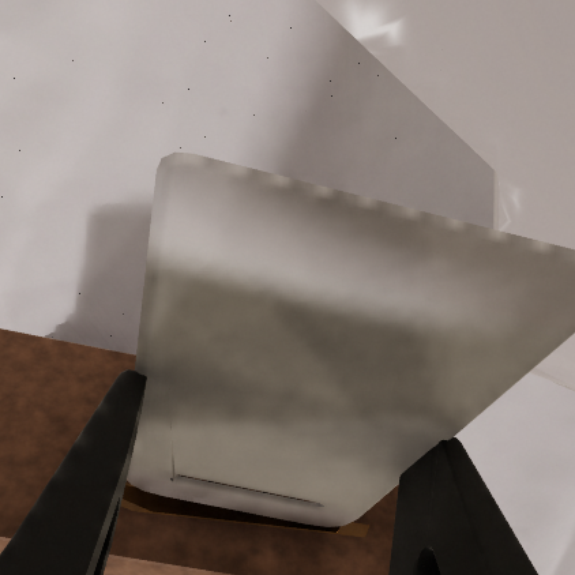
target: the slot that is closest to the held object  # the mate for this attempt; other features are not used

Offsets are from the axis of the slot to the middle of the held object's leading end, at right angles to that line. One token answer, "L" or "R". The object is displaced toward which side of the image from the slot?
R
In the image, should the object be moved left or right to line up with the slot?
Left
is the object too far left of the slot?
no
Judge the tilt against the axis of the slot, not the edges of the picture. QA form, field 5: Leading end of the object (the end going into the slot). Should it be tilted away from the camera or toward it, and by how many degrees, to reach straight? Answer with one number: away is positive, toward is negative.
-15°
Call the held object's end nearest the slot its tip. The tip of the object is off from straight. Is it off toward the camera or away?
away
